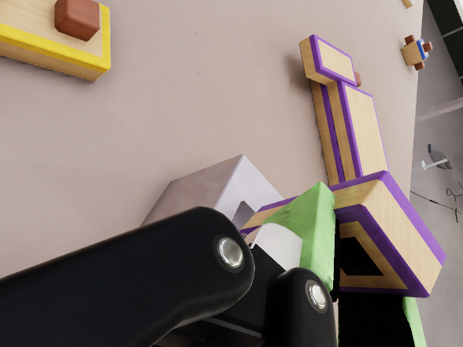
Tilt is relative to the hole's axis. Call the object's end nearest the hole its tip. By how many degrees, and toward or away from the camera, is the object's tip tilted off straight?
16 degrees, away from the camera.
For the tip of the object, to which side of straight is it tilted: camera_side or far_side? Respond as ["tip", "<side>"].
["tip", "far_side"]
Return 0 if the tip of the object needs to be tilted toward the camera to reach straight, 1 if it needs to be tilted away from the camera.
0
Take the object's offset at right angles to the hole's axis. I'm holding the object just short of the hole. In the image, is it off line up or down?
down
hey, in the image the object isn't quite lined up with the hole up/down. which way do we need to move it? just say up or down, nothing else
up
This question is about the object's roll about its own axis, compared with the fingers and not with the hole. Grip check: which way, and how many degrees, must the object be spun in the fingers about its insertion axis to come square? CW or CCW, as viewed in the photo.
CCW 8°
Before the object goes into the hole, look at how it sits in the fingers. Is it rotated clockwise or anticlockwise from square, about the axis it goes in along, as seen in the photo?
It's rotated clockwise from square.
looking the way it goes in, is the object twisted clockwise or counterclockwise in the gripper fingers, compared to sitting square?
clockwise
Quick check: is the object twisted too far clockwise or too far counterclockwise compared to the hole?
clockwise
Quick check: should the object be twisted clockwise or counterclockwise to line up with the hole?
counterclockwise
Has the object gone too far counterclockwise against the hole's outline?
No
